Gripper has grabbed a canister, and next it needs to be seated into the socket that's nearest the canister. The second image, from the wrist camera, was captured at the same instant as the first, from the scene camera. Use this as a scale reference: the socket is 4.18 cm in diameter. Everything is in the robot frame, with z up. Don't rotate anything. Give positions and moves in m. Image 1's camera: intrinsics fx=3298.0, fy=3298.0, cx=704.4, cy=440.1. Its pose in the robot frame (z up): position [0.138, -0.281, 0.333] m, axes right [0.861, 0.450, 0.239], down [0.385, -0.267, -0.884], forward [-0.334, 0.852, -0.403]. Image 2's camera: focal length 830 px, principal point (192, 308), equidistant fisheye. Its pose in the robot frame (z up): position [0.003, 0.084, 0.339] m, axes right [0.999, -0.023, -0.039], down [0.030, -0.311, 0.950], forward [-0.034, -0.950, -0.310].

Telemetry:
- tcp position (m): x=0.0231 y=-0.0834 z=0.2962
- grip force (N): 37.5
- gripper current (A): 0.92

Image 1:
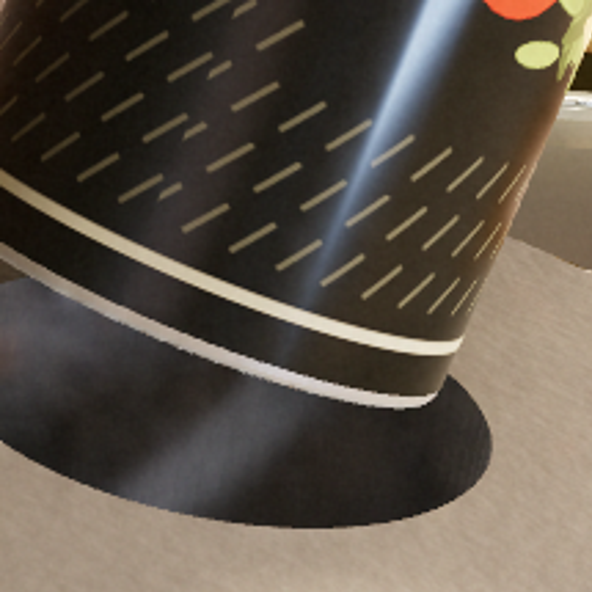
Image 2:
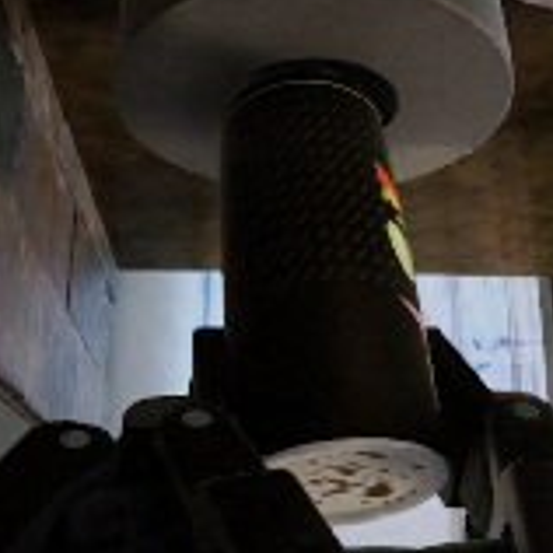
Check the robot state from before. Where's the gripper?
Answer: x=0.0231 y=-0.0834 z=0.2962
